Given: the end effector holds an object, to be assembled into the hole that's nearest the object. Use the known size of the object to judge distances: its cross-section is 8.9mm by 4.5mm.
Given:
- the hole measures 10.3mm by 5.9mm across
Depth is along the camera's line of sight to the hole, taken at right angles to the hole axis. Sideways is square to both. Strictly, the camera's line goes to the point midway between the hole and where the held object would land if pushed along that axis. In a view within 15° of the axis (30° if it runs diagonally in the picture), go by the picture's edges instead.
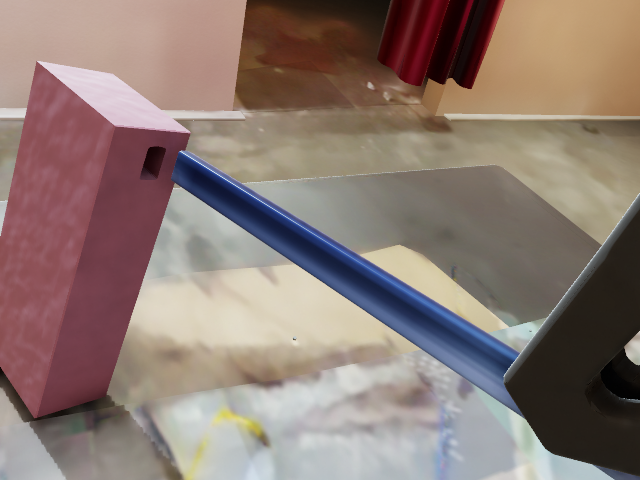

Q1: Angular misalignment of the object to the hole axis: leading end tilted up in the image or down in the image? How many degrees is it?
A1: 4° down

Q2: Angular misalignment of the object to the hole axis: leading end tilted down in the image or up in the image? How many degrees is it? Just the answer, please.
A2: 4° down

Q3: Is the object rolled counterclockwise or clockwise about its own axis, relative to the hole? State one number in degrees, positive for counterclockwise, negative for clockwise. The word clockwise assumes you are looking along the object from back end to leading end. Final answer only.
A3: -3

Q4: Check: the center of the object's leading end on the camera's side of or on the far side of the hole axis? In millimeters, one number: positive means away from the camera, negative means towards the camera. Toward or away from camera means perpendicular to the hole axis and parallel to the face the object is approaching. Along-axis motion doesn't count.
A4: 1.8

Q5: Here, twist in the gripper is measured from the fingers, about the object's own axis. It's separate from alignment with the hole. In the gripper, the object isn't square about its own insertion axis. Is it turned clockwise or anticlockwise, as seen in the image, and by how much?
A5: clockwise, 18°

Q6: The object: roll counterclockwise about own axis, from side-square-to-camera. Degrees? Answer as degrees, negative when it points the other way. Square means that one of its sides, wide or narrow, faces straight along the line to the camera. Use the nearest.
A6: 21

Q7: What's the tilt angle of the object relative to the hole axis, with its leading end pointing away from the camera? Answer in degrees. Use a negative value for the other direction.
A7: 4

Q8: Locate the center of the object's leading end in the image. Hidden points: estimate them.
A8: [181, 165]

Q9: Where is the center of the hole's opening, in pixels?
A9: [153, 163]

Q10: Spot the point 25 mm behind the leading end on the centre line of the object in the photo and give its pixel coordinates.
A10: [239, 203]

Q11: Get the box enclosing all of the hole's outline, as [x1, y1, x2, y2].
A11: [138, 145, 167, 180]

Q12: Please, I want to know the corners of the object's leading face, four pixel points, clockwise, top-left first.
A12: [178, 149], [192, 151], [183, 181], [169, 180]

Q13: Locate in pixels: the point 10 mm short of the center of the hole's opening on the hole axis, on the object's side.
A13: [173, 180]

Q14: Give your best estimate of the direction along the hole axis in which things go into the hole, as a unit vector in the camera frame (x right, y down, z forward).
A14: [-0.69, -0.53, 0.50]

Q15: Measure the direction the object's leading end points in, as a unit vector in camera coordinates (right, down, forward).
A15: [-0.71, -0.44, 0.55]

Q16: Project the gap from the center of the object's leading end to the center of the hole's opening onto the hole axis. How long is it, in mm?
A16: 6.8 mm

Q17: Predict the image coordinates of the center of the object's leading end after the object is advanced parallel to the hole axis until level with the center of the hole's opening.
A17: [167, 154]
